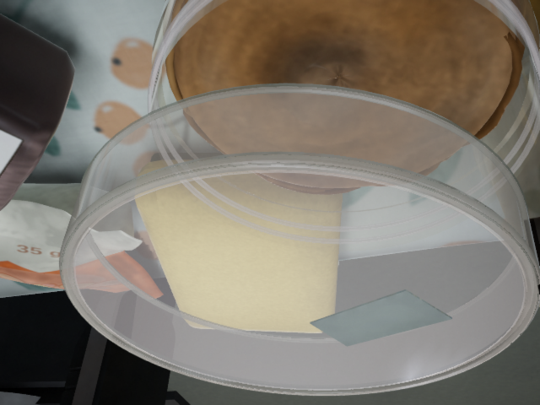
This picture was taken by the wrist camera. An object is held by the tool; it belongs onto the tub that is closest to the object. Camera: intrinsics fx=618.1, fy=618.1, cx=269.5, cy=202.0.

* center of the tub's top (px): (339, 133)
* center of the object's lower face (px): (297, 245)
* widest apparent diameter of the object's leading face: 449 px
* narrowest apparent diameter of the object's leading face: 255 px
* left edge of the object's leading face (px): (87, 238)
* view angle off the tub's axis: 45 degrees
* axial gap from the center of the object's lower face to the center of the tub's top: 2.42 cm
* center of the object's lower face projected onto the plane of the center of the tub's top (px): (302, 154)

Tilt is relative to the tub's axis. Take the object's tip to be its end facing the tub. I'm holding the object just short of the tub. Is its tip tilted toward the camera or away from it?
Toward the camera.

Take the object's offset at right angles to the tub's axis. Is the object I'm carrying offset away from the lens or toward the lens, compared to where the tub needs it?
It's offset away from the lens.

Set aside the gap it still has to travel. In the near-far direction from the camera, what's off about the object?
It's too far from the camera.

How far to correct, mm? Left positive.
-8.0 mm

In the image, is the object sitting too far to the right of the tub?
No

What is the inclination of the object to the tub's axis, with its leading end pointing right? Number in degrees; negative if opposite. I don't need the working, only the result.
0

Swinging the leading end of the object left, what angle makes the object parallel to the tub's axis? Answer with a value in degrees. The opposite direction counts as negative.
0
